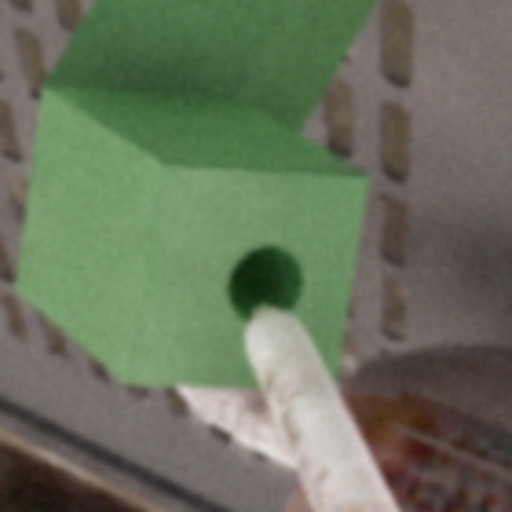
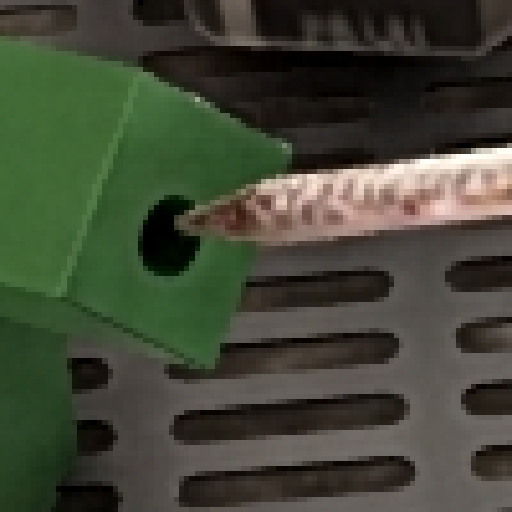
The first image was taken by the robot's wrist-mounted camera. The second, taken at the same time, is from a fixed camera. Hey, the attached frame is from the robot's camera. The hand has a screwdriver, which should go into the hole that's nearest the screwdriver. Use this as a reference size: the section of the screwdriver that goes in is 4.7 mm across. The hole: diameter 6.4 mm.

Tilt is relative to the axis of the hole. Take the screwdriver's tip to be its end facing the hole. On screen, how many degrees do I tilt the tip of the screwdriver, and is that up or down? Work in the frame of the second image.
16°, up

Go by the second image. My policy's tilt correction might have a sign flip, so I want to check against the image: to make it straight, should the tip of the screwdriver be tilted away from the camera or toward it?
The tip should be tilted away from the camera.

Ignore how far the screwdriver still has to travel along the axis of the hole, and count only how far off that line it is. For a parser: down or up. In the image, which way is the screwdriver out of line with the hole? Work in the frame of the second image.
up

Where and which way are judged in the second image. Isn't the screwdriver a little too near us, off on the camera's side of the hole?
Yes
